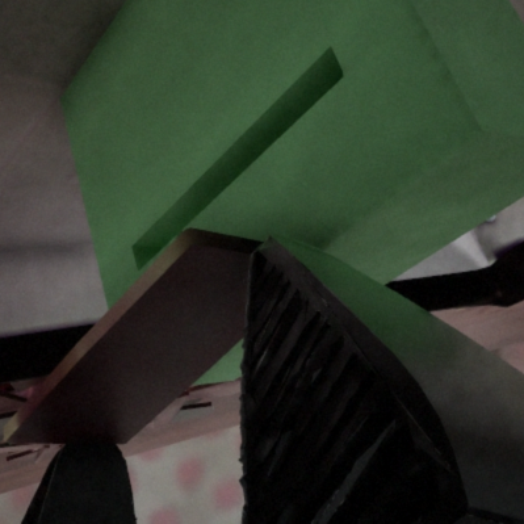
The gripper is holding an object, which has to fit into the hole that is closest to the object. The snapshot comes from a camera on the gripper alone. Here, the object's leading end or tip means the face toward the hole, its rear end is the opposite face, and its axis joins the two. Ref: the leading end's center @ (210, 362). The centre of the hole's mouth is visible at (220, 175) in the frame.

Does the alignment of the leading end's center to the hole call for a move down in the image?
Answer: No
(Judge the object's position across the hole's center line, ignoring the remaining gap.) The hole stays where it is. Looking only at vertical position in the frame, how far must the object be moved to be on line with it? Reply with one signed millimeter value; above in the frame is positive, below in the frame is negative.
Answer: +30.6 mm
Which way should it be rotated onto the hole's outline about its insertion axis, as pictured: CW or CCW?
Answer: CW
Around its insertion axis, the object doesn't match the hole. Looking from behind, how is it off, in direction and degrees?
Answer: Counter-clockwise by 7°
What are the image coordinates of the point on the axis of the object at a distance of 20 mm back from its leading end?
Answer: (103, 352)
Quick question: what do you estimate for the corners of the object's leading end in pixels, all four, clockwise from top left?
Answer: (123, 431), (318, 256), (323, 270), (125, 444)
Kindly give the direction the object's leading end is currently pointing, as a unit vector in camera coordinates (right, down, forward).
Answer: [0.83, 0.21, 0.52]
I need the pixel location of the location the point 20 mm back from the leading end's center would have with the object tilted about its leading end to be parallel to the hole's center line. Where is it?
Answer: (102, 372)
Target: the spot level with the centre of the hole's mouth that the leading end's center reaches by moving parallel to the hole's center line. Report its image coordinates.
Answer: (218, 361)
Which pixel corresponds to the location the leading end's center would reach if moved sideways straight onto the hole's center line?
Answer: (212, 174)
